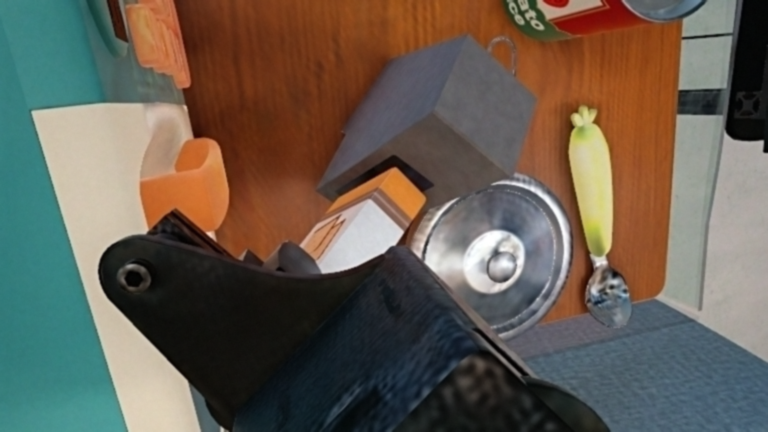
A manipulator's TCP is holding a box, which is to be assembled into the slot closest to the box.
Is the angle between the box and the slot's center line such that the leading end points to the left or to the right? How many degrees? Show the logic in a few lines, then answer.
Leading end at (380, 196)
30 mm back along its center line: (338, 252)
If it were straight, that would be at (350, 260)
The difference has a component of 14.8 px to the left
At about 2.68 px/mm, that's 14.8 / 2.68 = 5.5 mm
Its tail end leans asin(5.5 / 30) = 11° that way, so its leading end points to the right
=> 11° right
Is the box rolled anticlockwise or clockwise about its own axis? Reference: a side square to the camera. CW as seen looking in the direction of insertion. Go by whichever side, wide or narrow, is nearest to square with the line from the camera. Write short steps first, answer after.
Across its leading end, its midline runs from (364, 181) to (395, 211)
Square to the camera, that would run from (362, 183) to (397, 209)
So it's rolled about 15° clockwise
=> Clockwise
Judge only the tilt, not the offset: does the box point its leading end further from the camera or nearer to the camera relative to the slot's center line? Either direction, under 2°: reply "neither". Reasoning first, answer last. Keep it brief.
Leading end at (380, 196)
30 mm back along its center line: (338, 252)
If it were straight, that would be at (350, 260)
The difference has a component of 0.7 px nearer to the camera
At about 0.96 px/mm, that's 0.7 / 0.96 = 0.7 mm
Its tail end leans asin(0.7 / 30) = 1° that way, so its leading end points further from the camera
=> neither
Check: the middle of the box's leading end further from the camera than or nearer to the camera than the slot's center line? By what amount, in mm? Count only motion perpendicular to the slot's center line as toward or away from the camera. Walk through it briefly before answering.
Leading end at (380, 196), slot at (380, 188)
Gap along the axis ≈ 6.5 mm
Pushed straight in, it lands at (386, 184)
Its miss has a component of 6.7 px nearer to the camera
Scale that way ≈ 1.22 px/mm
Offset = 6.7 / 1.22 = 5.5 mm
=> 5.5 mm nearer
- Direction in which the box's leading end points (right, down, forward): [0.52, -0.71, 0.48]
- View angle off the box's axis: 60°
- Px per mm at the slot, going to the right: 2.4
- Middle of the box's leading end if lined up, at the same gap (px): (374, 201)
